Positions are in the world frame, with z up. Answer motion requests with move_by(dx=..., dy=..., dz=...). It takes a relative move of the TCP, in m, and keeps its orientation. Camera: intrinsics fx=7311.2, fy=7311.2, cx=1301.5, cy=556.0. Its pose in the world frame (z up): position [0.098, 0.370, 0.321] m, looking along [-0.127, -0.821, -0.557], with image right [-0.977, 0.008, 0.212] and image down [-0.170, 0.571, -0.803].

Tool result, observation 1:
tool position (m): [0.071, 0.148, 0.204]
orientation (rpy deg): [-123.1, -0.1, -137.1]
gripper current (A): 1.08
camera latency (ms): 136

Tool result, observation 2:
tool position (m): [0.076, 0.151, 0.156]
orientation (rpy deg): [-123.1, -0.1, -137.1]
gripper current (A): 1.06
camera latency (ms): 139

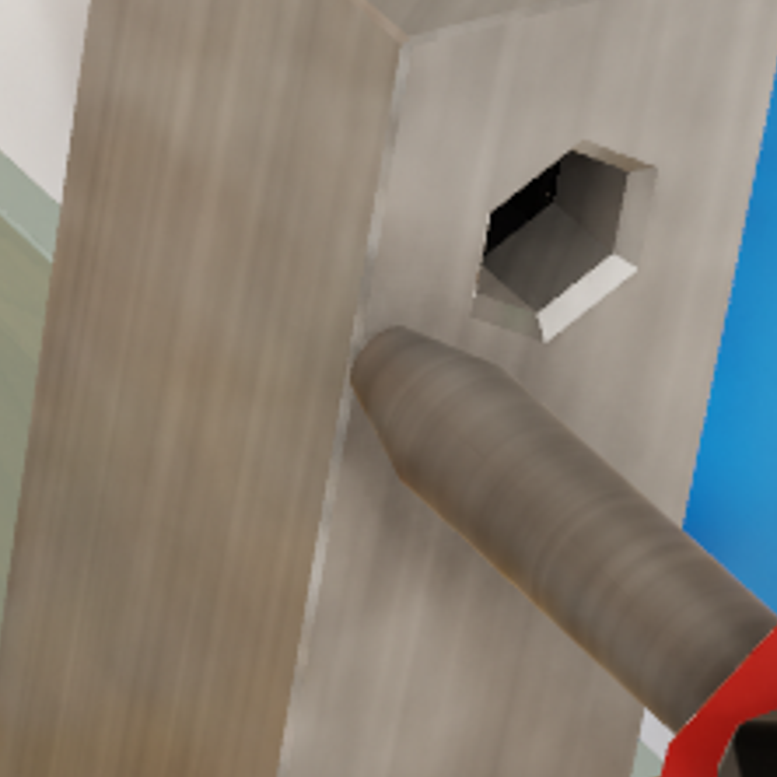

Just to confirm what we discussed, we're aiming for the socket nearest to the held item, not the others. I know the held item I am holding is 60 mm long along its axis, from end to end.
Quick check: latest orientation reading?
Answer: [-123.1, -0.1, -137.1]

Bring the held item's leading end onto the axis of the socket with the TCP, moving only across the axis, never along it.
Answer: move_by(dx=-0.007, dy=-0.006, dz=0.002)

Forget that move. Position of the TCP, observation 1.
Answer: [0.071, 0.148, 0.204]
